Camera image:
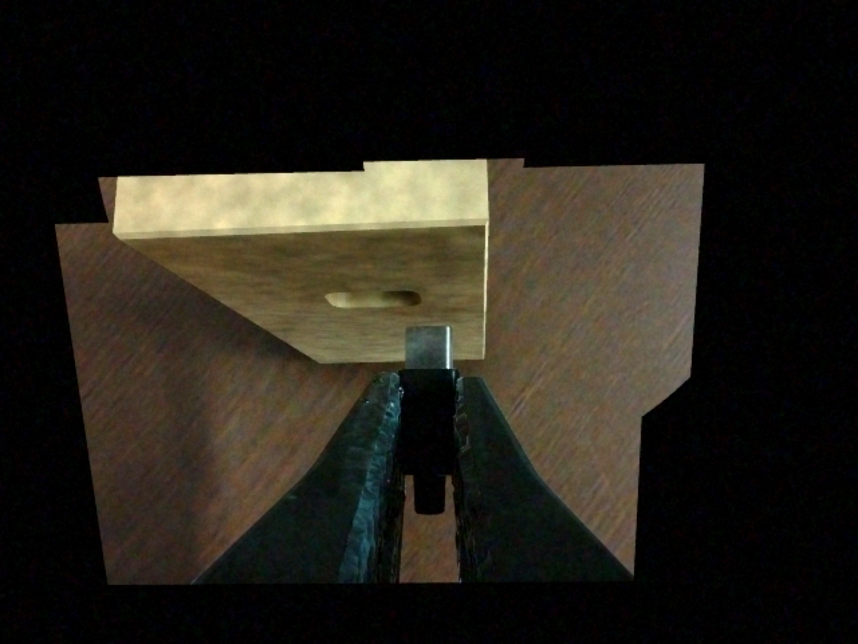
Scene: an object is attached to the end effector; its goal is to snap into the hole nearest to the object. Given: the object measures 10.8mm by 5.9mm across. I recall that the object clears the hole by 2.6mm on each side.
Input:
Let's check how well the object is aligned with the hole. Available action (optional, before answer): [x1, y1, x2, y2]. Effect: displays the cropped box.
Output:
[190, 190, 580, 580]
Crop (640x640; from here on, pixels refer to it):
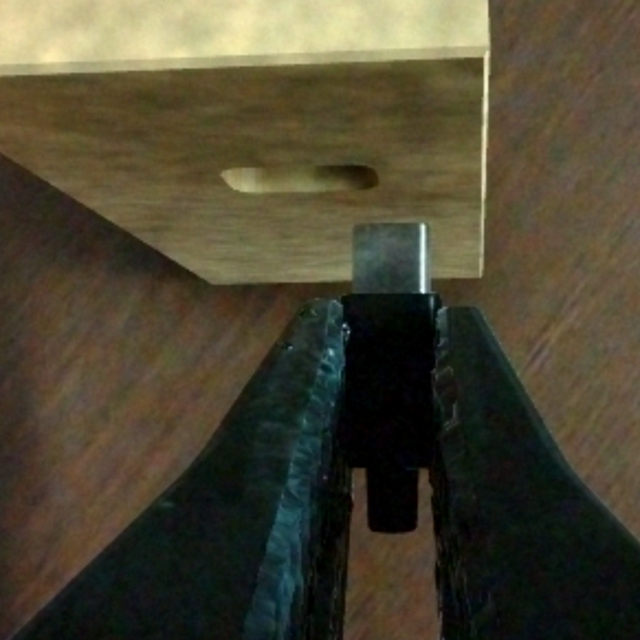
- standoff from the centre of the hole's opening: 4.3 mm
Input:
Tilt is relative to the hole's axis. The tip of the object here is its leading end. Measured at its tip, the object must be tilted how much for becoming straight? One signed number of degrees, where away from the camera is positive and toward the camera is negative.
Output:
+4.3°
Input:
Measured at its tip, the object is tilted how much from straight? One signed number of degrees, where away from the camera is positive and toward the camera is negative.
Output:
-4.3°
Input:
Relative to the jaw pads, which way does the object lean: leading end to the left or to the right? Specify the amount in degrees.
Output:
left, 0.1°
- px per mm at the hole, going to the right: 9.6
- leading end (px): (390, 223)
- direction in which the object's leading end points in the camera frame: [-0.01, -0.99, 0.13]
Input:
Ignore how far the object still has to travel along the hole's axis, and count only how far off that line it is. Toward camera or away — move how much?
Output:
2.2 mm toward the camera.
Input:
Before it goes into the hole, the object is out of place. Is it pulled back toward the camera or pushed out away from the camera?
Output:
Pushed out
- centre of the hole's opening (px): (301, 179)
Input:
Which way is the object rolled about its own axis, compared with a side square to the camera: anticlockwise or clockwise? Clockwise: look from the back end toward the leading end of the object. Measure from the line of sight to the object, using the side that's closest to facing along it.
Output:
anticlockwise
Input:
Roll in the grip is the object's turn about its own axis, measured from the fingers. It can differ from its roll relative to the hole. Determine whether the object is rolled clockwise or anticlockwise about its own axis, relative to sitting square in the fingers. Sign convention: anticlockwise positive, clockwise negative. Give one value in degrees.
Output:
6.1
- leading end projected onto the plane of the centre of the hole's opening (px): (390, 184)
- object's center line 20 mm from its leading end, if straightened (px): (393, 415)
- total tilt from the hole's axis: 4.3°
